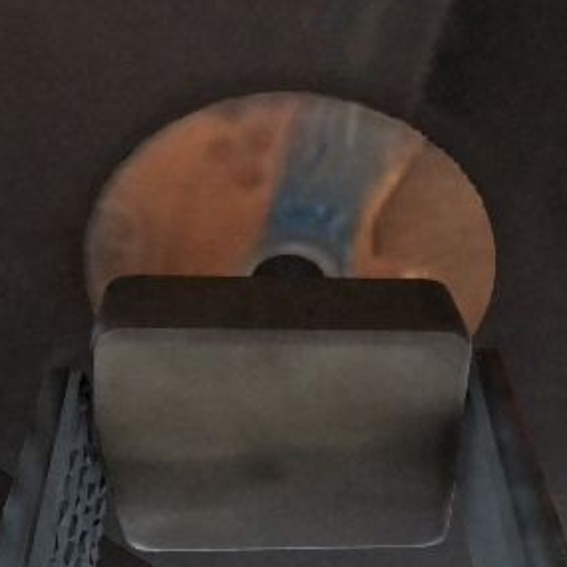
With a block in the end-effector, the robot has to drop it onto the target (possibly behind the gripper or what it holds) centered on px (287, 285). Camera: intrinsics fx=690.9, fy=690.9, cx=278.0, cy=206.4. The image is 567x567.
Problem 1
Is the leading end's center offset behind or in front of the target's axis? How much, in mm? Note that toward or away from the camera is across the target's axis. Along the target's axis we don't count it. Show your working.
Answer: Leading end at [277, 396], target at [287, 285]
Gap along the axis ≈ 32.0 mm
Pushed straight on, it lands at [280, 286]
Its miss has a component of 1.2 px away from the viewer
Scale that way ≈ 3.5 px/mm
Offset = 1.2 / 3.5 = 0.3 mm
So: 0.3 mm behind
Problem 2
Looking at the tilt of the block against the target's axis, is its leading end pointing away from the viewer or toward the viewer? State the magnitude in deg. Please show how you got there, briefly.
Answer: Leading end at [277, 396]
10 mm back along its center line: [277, 441]
If it were straight, that would be at [275, 440]
The difference has a component of 0.8 px away from the viewer
At about 3.85 px/mm, that's 0.8 / 3.85 = 0.2 mm
Its tail end leans asin(0.2 / 10) = 1° that way, so its leading end points toward the viewer
So: 1 degree toward
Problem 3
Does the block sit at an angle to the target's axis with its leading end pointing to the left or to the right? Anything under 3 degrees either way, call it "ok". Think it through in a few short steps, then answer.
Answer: Leading end at [277, 396]
10 mm back along its center line: [277, 441]
If it were straight, that would be at [275, 440]
The difference has a component of 1.7 px to the right
At about 5.78 px/mm, that's 1.7 / 5.78 = 0.3 mm
Its tail end leans asin(0.3 / 10) = 2° that way, so its leading end points to the left
So: ok
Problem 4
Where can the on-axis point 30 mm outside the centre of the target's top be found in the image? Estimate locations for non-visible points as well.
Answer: [285, 386]
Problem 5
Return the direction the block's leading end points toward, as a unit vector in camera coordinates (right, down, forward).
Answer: [-0.01, -0.55, 0.83]
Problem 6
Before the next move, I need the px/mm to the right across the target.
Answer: 4.5
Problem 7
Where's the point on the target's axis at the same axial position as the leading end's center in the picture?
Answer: [285, 395]
